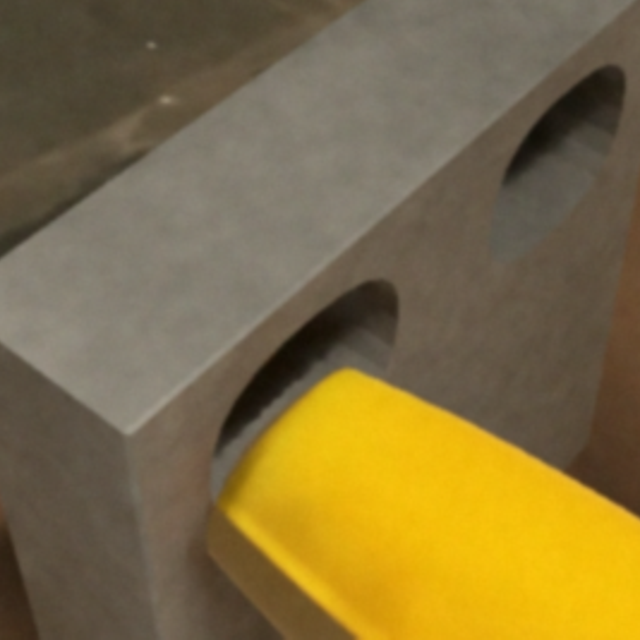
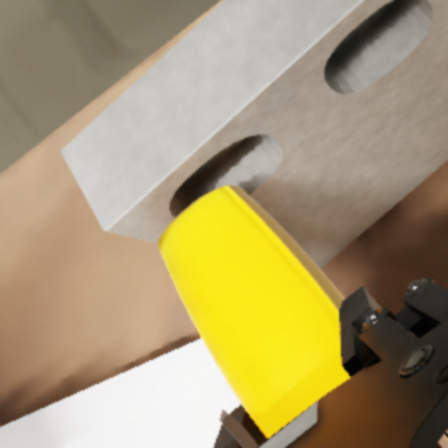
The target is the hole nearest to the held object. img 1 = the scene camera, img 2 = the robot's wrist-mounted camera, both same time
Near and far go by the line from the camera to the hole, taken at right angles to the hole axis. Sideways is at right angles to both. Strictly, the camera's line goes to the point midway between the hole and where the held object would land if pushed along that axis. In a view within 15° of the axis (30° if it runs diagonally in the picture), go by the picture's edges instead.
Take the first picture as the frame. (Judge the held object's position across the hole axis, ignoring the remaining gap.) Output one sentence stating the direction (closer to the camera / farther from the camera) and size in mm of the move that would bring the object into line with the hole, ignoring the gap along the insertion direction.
Move it 8 mm farther from the camera.

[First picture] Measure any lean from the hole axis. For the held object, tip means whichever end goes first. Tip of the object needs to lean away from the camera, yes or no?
Yes

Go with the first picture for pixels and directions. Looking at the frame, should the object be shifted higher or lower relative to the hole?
Higher

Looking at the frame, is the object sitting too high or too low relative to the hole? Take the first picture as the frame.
Too low

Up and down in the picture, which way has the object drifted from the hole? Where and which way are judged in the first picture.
Down
